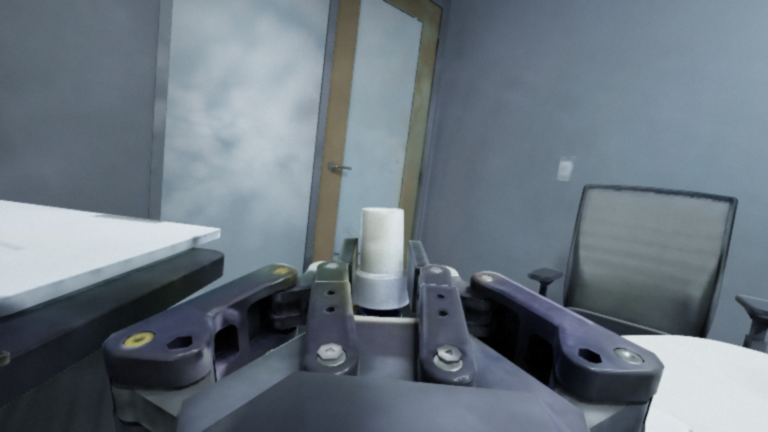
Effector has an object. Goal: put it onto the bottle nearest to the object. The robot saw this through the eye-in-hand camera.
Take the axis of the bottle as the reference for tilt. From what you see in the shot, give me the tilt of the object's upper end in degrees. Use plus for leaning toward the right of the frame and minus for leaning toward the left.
-6°
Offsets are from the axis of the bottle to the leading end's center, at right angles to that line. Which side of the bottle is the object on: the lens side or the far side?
the far side
